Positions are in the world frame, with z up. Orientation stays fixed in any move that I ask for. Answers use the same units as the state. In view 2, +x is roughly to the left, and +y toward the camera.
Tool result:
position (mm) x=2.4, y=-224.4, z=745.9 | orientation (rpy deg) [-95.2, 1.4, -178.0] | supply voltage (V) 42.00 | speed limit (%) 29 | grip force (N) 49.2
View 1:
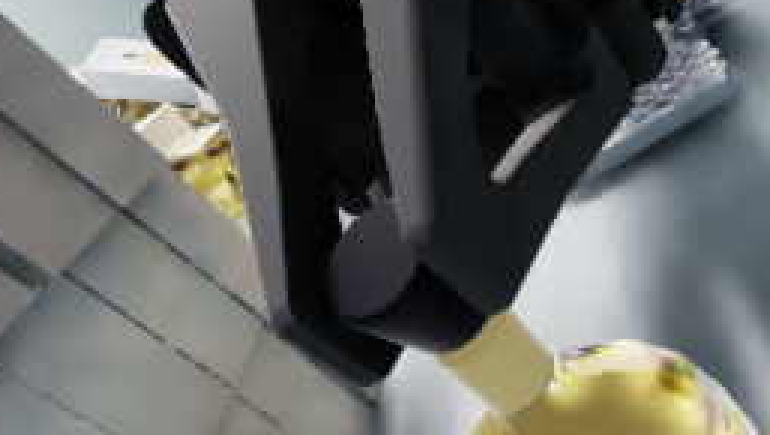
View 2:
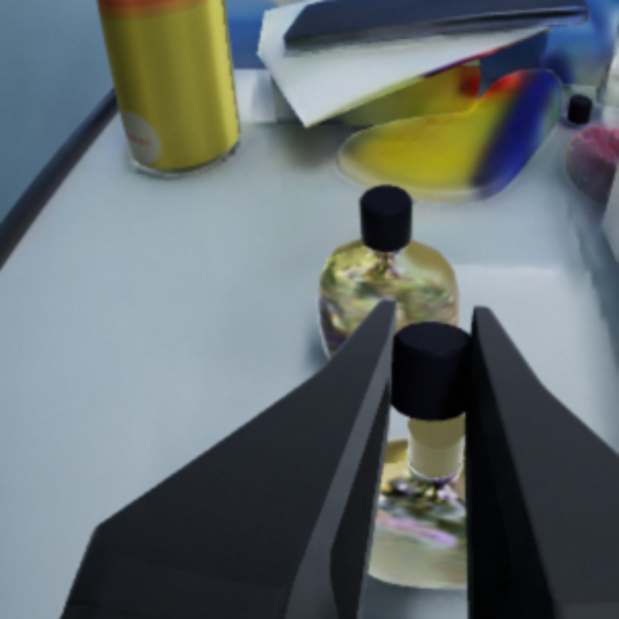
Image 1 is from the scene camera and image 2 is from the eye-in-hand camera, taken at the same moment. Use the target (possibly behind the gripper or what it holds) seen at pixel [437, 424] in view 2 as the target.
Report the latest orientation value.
[-95.2, 1.4, -178.0]
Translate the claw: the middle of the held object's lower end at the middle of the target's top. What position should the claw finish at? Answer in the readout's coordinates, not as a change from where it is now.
x=0.7, y=-224.0, z=739.2
